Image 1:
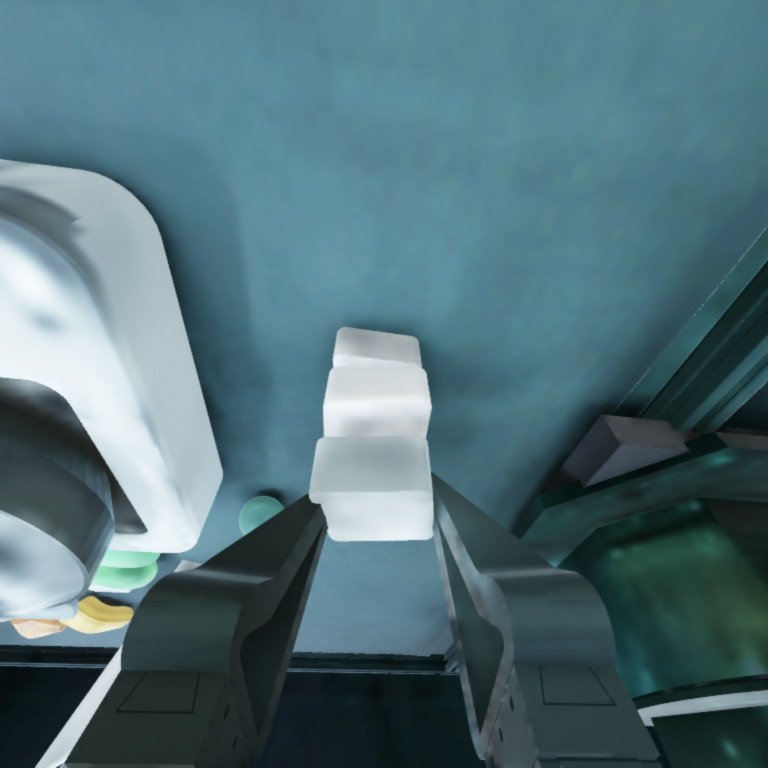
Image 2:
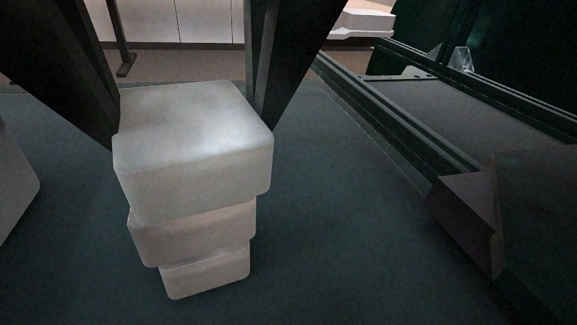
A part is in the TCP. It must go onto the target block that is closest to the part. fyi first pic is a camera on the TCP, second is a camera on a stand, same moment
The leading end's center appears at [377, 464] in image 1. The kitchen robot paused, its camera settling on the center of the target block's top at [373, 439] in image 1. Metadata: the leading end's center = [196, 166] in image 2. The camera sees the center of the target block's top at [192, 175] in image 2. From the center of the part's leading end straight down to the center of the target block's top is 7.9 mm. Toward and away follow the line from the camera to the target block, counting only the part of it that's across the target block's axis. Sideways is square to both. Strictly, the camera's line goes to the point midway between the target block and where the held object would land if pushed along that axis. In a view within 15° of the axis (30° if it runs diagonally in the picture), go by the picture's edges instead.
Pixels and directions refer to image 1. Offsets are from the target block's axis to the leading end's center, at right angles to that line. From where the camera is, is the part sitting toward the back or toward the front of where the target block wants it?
back
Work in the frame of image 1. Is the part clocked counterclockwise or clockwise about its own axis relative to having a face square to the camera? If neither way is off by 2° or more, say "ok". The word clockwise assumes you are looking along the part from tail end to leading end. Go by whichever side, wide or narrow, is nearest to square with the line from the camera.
counterclockwise
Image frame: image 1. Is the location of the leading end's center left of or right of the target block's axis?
right
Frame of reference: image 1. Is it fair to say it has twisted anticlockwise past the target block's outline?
Yes
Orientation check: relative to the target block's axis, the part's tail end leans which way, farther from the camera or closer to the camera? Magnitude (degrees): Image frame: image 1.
farther, 6°
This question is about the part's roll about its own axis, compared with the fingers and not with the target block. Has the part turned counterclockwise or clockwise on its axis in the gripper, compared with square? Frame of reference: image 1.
counterclockwise
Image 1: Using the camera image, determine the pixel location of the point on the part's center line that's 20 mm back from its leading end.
[376, 514]
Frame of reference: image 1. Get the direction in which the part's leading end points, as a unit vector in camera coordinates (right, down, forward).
[0.01, -0.72, 0.69]
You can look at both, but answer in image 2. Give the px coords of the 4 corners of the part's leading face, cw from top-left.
[126, 144], [233, 124], [273, 191], [138, 233]
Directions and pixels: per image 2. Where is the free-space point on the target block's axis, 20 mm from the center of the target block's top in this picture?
[184, 128]
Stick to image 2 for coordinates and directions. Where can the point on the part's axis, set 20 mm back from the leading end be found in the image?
[188, 117]
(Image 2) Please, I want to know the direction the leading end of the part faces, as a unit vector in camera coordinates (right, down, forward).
[-0.10, 0.74, 0.66]
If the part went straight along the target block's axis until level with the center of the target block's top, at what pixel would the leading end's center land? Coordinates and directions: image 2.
[199, 184]
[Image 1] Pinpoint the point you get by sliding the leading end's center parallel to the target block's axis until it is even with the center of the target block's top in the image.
[377, 448]
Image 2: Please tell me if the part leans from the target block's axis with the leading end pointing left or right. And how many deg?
right, 1°
